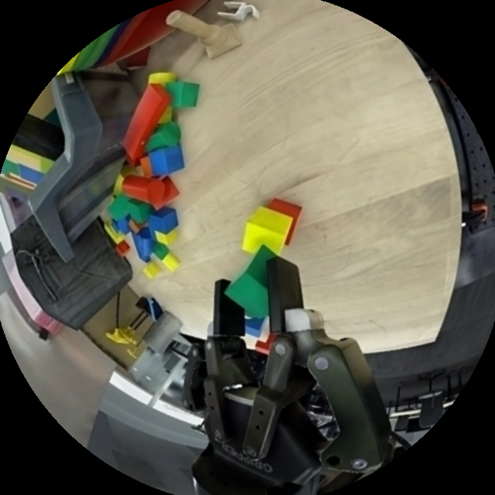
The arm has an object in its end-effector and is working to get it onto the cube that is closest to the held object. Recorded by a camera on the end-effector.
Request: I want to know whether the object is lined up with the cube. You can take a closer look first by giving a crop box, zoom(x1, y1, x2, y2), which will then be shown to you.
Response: zoom(200, 190, 350, 340)
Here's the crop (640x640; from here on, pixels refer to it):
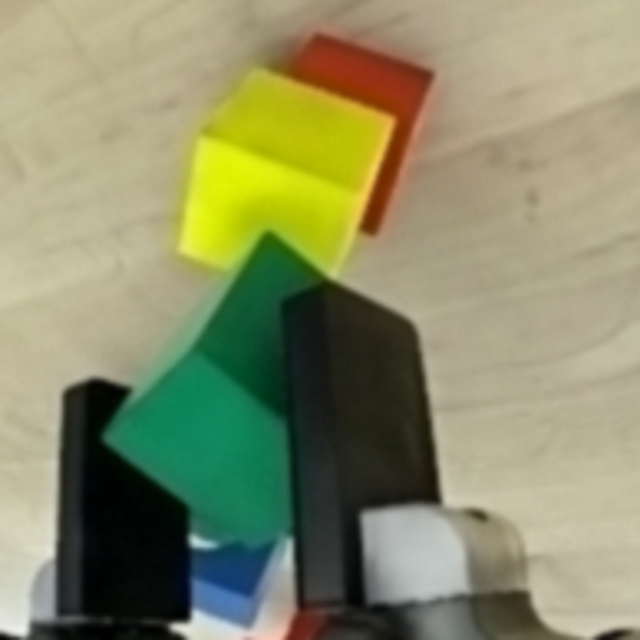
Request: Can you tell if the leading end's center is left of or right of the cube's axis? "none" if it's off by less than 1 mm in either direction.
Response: right
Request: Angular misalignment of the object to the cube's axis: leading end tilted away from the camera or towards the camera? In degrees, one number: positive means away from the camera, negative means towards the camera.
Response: 4
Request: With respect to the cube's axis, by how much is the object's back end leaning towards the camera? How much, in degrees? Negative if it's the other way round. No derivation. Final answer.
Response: 4
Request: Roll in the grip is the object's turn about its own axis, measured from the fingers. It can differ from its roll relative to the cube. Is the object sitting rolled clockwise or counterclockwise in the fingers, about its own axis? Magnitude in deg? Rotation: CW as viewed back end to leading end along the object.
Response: counterclockwise, 17°
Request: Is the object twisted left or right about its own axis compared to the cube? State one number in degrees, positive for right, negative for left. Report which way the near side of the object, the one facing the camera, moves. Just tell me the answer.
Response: 22
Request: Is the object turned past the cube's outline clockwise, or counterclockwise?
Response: clockwise
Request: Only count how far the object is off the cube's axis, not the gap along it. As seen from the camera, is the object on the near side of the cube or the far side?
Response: far
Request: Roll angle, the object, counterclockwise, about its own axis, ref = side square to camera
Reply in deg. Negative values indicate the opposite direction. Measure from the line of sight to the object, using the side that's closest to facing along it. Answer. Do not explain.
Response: -17
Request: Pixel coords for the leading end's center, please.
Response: (290, 334)
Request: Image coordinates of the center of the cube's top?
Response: (261, 226)
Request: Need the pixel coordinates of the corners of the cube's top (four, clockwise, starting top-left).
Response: (195, 132), (361, 195), (320, 312), (176, 253)
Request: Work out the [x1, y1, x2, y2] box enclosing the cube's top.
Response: [176, 132, 361, 312]
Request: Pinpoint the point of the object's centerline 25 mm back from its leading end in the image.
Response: (235, 443)
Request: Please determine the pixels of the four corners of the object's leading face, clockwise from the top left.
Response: (269, 225), (415, 345), (306, 423), (177, 322)
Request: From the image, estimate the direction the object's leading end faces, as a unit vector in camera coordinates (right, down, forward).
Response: [0.39, -0.53, 0.75]
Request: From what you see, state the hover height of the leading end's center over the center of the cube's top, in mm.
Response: 17.8 mm
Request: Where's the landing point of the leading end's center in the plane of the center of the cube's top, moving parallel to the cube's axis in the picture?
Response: (322, 268)
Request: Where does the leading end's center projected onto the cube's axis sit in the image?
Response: (222, 288)
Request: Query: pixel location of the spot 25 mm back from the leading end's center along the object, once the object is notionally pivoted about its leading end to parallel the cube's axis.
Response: (231, 449)
